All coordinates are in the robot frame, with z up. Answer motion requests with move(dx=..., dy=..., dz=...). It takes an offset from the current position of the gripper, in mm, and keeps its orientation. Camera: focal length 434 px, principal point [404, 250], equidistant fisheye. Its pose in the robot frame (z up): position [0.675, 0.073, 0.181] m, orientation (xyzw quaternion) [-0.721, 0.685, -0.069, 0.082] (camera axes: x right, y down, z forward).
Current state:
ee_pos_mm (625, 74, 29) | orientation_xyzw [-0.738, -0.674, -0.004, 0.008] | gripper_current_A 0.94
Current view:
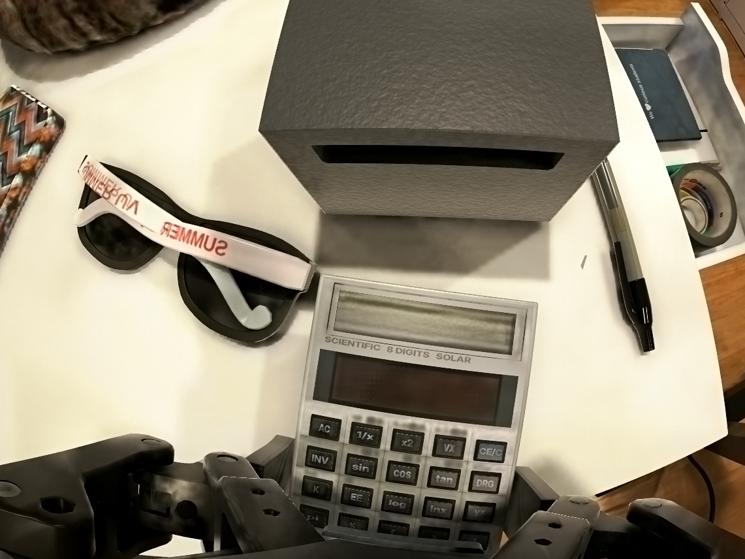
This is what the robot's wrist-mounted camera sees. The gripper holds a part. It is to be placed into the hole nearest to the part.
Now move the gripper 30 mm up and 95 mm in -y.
move(dx=0, dy=-95, dz=30)
